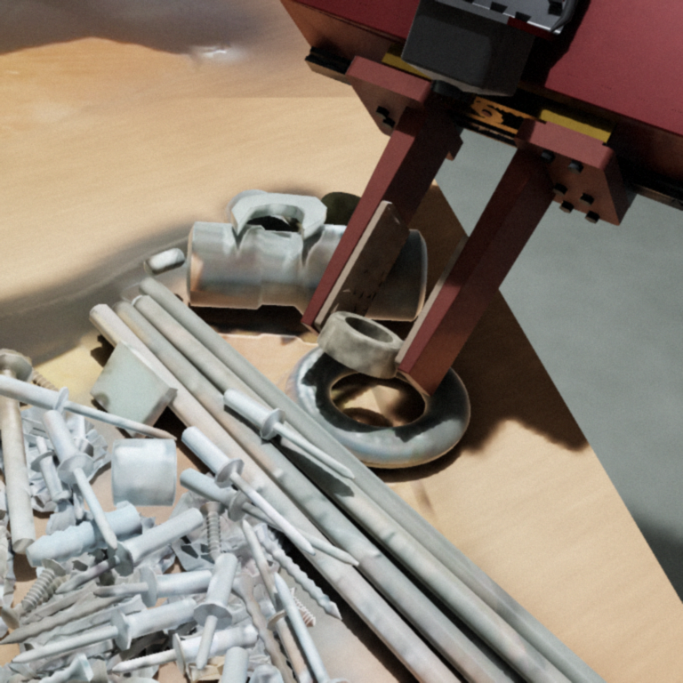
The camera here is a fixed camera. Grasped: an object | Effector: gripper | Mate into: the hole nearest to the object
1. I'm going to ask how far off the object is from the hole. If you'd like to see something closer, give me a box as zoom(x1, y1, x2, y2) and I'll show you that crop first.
zoom(180, 240, 510, 570)
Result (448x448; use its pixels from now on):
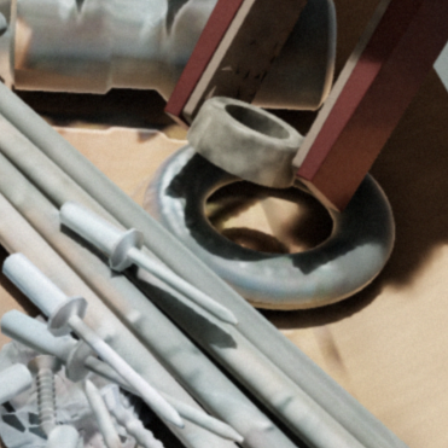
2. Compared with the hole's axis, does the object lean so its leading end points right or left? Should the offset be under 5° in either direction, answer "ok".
Left
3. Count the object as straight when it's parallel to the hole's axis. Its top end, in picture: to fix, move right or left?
left
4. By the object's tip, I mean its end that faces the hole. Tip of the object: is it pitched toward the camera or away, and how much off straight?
Toward, 22°
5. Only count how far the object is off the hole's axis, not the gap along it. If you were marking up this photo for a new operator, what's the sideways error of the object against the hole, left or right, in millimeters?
Left, 8 mm
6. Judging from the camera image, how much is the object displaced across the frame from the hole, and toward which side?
8 mm toward the left
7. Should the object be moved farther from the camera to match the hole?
Yes
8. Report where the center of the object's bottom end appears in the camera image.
(239, 158)
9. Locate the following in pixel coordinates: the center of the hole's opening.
(272, 197)
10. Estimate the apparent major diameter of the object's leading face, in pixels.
117 px
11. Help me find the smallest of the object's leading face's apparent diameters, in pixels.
33 px
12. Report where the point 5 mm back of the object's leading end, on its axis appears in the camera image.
(250, 136)
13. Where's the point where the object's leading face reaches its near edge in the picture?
(242, 178)
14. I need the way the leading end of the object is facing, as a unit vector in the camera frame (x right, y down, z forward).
[-0.41, 0.87, 0.27]
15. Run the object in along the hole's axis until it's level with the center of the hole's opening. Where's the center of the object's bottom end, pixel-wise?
(231, 210)
